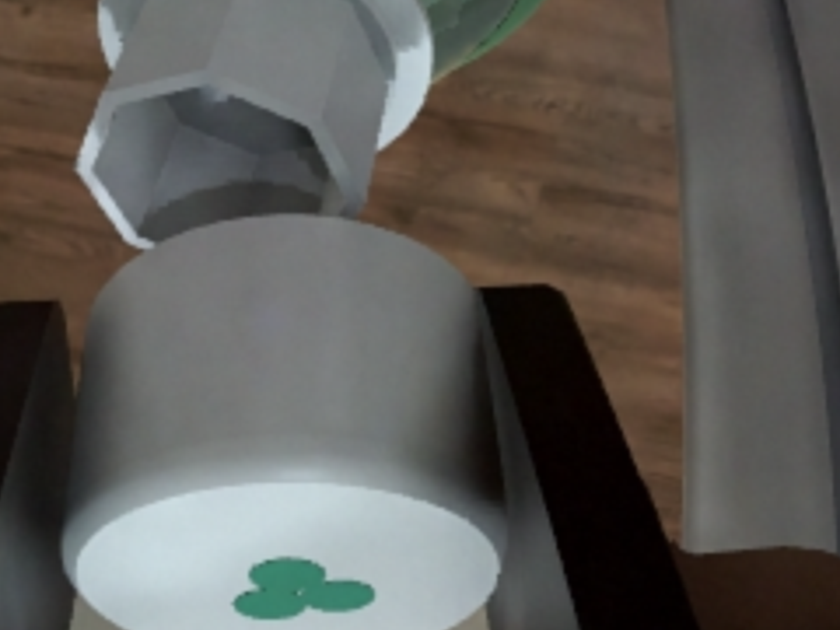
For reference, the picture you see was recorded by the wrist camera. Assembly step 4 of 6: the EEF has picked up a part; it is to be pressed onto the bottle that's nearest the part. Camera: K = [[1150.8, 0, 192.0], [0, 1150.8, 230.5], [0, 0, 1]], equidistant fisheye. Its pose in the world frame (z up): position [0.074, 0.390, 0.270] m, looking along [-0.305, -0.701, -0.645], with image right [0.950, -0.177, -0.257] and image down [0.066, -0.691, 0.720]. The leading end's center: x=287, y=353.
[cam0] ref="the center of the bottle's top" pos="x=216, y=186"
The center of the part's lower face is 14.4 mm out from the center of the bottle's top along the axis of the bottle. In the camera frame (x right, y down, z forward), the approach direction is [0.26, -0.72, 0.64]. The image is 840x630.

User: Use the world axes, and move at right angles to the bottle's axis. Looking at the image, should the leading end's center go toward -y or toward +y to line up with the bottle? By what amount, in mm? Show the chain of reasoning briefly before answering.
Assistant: Move to the right ≈ -9.1 mm, along [0.94, -0.33, 0.00]
Move further from the camera ≈ 0.5 mm, along [-0.33, -0.94, 0.00]
y: -9.1 × -0.33 + 0.5 × -0.94 = 2.5 mm
Answer: +y, 2.5 mm
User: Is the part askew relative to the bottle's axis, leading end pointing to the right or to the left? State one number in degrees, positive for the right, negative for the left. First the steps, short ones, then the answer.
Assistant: Leading end at x=287, y=353
10 mm back along its center line: x=287, y=469
If it were straight, that would be at x=256, y=467
The difference has a component of 30.2 px to the right
At about 14.43 px/mm, that's 30.2 / 14.43 = 2.1 mm
Its tail end leans asin(2.1 / 10) = 12° that way, so its leading end points to the left
Answer: -12
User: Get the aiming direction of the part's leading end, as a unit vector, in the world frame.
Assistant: [-0.21, 0.03, -0.98]
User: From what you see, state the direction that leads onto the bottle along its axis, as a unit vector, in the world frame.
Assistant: [0.00, 0.00, -1.00]
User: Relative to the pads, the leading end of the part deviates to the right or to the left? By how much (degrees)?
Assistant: Right, 1°
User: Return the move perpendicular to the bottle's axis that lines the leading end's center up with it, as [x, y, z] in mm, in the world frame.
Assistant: [-8.7, 2.6, 0.0]
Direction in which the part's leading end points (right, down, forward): [0.04, -0.73, 0.68]
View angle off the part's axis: 53°
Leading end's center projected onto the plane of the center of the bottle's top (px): x=323, y=215
